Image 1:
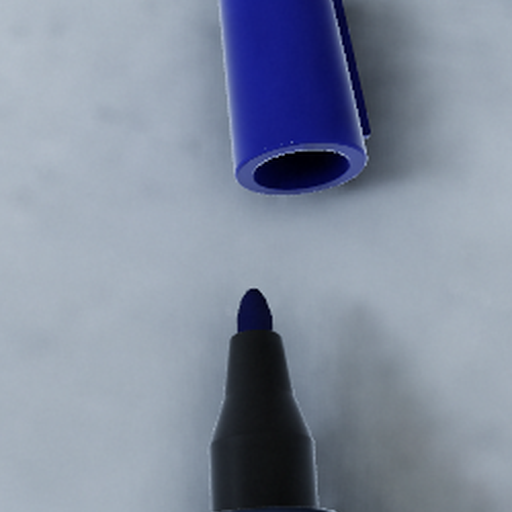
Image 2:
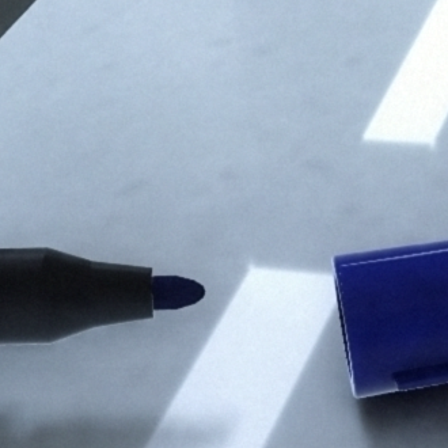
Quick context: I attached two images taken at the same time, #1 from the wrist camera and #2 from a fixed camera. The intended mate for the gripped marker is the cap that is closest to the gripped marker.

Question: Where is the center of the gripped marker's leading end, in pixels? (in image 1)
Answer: (252,288)
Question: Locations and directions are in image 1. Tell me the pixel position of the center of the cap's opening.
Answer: (301,170)
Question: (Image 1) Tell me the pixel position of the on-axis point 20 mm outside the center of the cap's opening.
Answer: (321,309)
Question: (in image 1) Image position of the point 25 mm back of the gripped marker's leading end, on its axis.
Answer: (263,477)
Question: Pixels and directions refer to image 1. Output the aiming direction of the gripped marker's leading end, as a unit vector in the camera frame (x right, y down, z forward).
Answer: [-0.04, -0.93, 0.37]
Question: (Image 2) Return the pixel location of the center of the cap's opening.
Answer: (343,327)
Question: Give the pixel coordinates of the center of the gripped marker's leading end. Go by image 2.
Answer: (205,291)
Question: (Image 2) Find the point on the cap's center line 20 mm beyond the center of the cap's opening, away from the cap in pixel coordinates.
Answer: (189,352)
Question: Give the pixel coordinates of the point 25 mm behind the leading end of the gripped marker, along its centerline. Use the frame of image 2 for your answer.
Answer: (19,296)
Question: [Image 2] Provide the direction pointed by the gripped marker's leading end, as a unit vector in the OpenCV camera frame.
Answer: [1.00, -0.02, -0.07]
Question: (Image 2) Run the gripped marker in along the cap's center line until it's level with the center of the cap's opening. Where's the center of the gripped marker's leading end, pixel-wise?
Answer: (332,270)
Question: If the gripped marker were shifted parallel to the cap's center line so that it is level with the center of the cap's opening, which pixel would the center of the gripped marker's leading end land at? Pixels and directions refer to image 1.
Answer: (237,169)
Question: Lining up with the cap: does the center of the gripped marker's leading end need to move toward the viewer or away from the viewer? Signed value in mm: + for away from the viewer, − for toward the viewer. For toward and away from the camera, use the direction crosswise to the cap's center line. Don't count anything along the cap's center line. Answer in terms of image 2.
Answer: -5.4
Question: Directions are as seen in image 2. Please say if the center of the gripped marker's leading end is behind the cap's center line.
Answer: Yes
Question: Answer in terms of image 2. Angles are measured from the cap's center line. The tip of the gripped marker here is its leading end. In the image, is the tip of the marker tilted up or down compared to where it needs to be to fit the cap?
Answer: down
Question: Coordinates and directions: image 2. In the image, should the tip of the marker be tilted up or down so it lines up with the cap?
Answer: up
